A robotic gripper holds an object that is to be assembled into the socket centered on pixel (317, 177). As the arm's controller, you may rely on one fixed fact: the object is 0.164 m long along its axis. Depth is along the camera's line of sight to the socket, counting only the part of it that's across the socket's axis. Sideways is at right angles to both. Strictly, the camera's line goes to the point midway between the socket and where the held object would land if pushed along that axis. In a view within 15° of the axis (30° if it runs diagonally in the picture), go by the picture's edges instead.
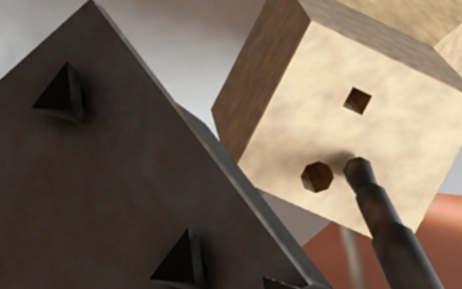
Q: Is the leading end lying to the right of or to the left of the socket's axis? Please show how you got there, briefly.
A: Leading end at (357, 169), socket at (317, 177)
Gap along the axis ≈ 4.2 mm
Pushed straight in, it lands at (354, 163)
Its miss has a component of 38.9 px to the right
Scale that way ≈ 4.37 px/mm
Offset = 38.9 / 4.37 = 8.9 mm
=> right

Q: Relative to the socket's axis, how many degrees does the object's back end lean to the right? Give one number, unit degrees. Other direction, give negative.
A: -1

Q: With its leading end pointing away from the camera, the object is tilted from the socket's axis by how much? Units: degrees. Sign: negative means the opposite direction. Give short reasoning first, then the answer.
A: Leading end at (357, 169)
50 mm back along its center line: (396, 248)
If it were straight, that would be at (403, 253)
The difference has a component of 7.2 px nearer to the camera
At about 4.75 px/mm, that's 7.2 / 4.75 = 1.5 mm
Its back end leans asin(1.5 / 50) = 2° that way, so its leading end points further from the camera
=> 2
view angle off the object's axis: 20°
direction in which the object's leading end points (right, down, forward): [-0.15, -0.23, 0.96]
